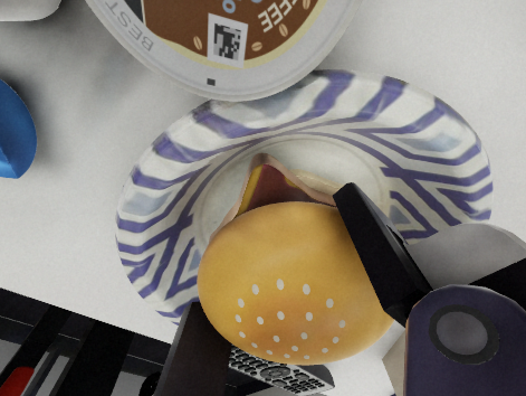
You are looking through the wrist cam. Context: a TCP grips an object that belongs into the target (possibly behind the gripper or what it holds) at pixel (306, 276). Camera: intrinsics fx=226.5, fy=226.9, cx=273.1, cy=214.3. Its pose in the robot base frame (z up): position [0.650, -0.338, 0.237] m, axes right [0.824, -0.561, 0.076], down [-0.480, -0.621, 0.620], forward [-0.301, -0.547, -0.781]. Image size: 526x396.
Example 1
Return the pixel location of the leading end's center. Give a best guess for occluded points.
x=295, y=284
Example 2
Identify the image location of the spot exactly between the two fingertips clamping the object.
x=274, y=257
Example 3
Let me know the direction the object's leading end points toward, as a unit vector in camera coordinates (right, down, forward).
[0.07, -0.48, 0.88]
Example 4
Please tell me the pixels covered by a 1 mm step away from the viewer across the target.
1.4
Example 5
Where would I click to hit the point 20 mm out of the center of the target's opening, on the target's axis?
x=317, y=321
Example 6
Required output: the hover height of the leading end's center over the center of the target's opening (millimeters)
8.9 mm
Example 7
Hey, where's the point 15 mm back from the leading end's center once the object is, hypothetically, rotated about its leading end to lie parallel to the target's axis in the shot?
x=302, y=323
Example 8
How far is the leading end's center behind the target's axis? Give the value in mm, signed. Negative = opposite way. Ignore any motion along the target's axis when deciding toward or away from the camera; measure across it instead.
-8.9
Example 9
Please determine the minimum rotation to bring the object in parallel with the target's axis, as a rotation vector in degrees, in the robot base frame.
[13, 1, 0]
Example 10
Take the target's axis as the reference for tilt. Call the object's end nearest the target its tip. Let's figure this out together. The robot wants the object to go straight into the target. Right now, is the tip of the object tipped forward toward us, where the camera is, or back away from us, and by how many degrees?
Back away from us, 11 degrees.
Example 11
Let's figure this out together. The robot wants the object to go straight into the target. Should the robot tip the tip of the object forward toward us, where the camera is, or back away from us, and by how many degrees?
Forward toward us, 11 degrees.
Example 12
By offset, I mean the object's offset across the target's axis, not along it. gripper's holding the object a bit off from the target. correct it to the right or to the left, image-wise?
to the right
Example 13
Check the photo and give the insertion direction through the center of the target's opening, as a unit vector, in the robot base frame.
[0.00, 0.00, -1.00]
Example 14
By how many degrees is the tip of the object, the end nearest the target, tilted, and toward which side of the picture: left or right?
6° to the right
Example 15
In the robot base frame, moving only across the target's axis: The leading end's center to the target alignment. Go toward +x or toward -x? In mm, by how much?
+x, 1.1 mm
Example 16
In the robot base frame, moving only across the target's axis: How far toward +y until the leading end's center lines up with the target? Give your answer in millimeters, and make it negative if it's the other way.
-10.1
